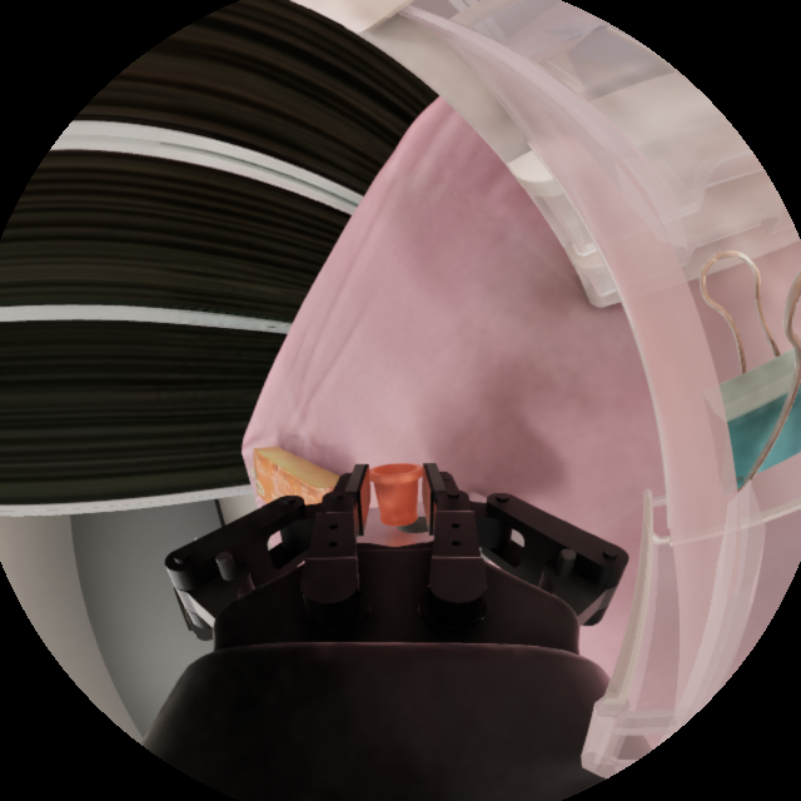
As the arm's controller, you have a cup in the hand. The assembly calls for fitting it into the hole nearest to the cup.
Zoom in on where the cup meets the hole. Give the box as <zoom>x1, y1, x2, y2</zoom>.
<zoom>320, 420, 490, 590</zoom>
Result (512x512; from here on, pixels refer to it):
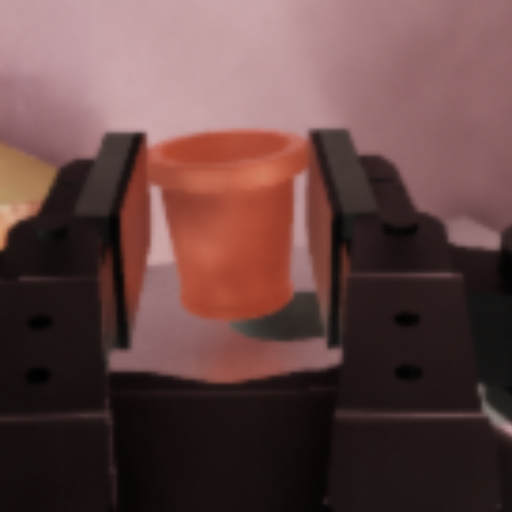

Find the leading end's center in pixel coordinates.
(236, 298)

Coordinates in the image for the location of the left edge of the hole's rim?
(228, 320)

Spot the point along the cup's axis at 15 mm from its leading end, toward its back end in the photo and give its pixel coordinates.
(230, 223)

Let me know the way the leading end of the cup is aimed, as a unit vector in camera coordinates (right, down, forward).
[0.07, 1.00, 0.00]

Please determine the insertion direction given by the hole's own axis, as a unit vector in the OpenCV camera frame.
[0.09, 0.99, -0.06]

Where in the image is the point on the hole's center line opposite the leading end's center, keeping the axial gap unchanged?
(295, 284)

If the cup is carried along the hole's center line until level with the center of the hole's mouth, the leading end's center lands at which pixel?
(240, 329)

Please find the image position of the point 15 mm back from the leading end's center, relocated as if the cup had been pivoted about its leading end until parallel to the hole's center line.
(229, 222)

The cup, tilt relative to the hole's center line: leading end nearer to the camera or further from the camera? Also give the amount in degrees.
Further, 3°

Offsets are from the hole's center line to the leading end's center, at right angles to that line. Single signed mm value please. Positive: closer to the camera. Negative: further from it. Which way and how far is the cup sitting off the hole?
5

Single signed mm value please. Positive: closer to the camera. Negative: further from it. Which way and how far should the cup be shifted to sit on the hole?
-5

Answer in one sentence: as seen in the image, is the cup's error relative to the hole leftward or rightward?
Its error is leftward.

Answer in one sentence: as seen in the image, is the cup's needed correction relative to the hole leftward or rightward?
Its needed correction is rightward.
